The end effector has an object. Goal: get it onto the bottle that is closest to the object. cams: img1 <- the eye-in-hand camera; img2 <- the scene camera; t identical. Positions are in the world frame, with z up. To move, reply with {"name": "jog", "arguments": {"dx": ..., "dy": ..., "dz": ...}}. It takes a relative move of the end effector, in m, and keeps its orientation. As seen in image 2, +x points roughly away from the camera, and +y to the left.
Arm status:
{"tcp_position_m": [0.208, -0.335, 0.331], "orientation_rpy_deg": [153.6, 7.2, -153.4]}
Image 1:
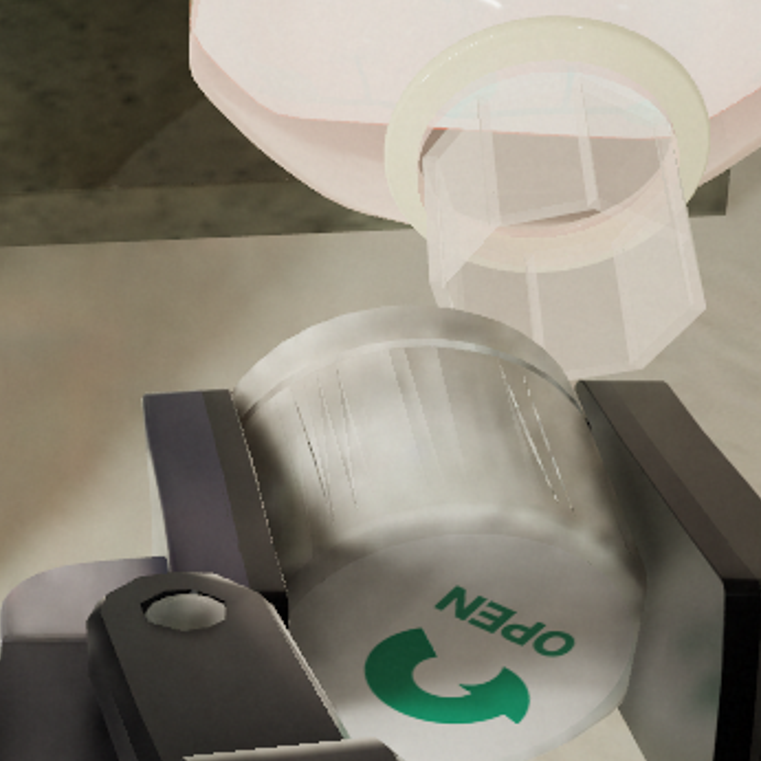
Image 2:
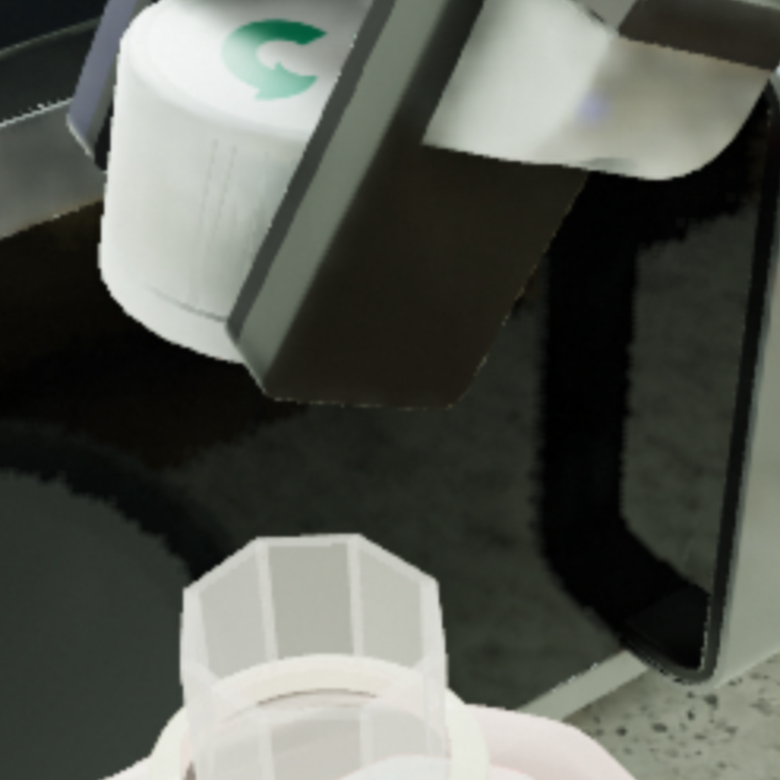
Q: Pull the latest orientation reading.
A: [153.6, 7.2, -153.4]

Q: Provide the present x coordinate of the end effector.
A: 0.208

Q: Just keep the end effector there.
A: {"name": "jog", "arguments": {"dx": 0.000, "dy": 0.000, "dz": 0.000}}
